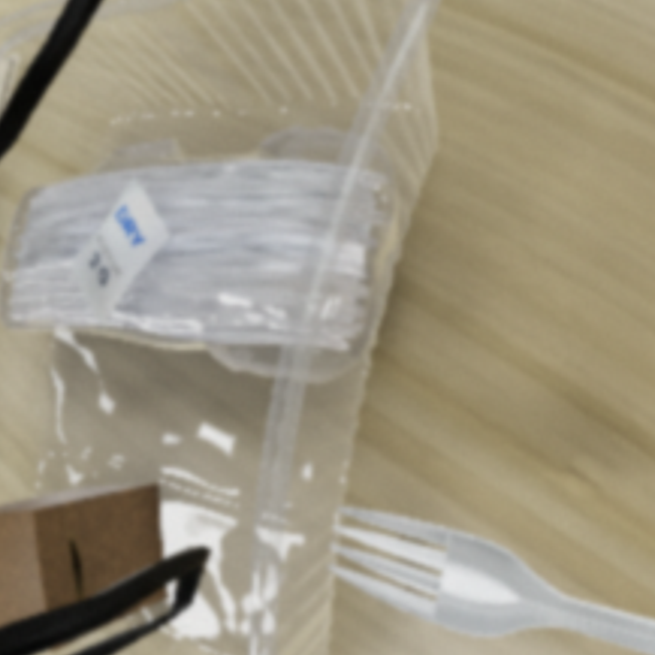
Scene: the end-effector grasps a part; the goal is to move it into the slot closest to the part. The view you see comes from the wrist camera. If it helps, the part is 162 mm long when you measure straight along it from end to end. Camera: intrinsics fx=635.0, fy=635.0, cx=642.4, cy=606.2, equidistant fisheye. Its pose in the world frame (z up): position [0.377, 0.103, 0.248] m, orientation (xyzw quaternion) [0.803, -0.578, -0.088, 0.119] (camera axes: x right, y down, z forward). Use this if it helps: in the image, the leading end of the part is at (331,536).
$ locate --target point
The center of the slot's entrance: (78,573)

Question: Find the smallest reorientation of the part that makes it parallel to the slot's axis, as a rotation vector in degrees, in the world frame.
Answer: [5, 1, 14]

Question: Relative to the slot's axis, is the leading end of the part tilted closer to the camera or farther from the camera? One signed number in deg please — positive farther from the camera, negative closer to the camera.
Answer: +2

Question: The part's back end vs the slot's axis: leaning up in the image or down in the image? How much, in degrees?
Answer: 15 degrees down

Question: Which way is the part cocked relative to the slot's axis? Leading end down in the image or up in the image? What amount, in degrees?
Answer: 15 degrees up

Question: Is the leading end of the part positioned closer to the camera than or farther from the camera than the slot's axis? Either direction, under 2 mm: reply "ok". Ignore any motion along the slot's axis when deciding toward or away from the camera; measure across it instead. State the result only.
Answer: Closer

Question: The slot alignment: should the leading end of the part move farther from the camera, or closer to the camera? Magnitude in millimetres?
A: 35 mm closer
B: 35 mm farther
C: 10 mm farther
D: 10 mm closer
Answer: C

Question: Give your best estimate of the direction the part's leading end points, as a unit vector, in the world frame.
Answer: [-0.03, 1.00, -0.09]

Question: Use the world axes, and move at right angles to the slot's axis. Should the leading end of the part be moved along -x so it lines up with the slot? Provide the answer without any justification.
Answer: Yes

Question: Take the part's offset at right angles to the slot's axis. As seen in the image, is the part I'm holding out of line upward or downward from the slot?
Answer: upward

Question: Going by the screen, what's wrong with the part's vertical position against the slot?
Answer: It's high

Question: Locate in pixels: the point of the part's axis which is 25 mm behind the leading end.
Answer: (407,562)

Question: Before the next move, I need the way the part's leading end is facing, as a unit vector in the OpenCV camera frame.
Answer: [-0.95, -0.31, 0.00]

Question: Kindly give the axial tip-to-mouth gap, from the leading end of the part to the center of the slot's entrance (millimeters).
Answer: 124

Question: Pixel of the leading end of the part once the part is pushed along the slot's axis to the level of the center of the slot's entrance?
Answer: (61,533)

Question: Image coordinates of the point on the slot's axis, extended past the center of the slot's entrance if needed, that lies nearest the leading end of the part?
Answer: (344,587)

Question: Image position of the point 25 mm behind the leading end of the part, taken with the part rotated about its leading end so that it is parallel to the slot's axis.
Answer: (412,539)
